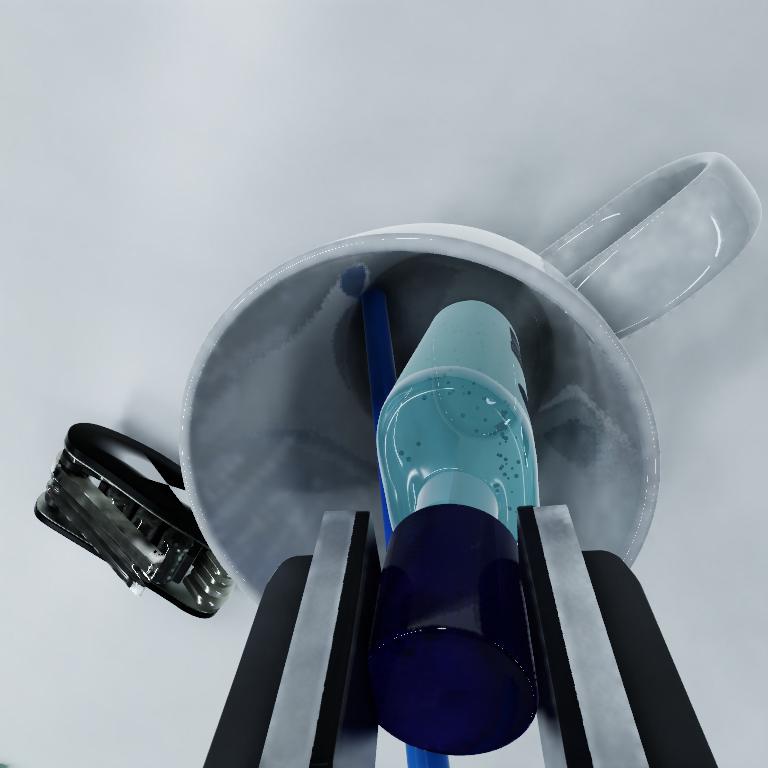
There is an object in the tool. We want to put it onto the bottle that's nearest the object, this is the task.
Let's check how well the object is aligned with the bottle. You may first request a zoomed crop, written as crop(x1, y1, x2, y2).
crop(260, 378, 650, 768)
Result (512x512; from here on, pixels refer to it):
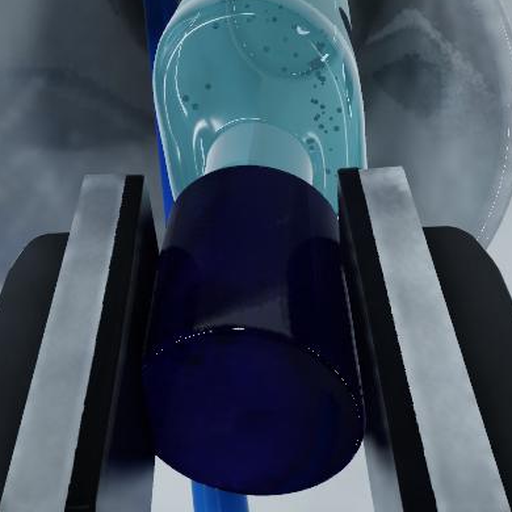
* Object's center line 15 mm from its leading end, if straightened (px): (241, 318)
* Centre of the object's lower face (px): (253, 236)
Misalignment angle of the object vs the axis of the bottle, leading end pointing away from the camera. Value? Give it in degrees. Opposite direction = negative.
-4
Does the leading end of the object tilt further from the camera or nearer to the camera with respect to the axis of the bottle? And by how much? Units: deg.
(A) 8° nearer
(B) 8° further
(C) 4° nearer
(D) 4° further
C
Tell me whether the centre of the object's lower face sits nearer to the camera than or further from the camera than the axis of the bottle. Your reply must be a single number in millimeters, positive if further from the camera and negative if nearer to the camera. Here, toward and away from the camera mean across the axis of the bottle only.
1.9
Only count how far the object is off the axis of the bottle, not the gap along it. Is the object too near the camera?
No
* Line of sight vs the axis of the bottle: 31°
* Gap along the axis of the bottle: 12.6 mm
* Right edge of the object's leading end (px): (341, 249)
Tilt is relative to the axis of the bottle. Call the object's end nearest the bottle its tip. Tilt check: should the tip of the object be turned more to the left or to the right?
right
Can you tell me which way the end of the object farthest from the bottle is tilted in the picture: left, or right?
Right
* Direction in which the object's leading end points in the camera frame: [0.15, -0.39, 0.91]
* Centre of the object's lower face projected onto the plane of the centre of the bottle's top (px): (260, 183)
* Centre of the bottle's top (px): (259, 171)
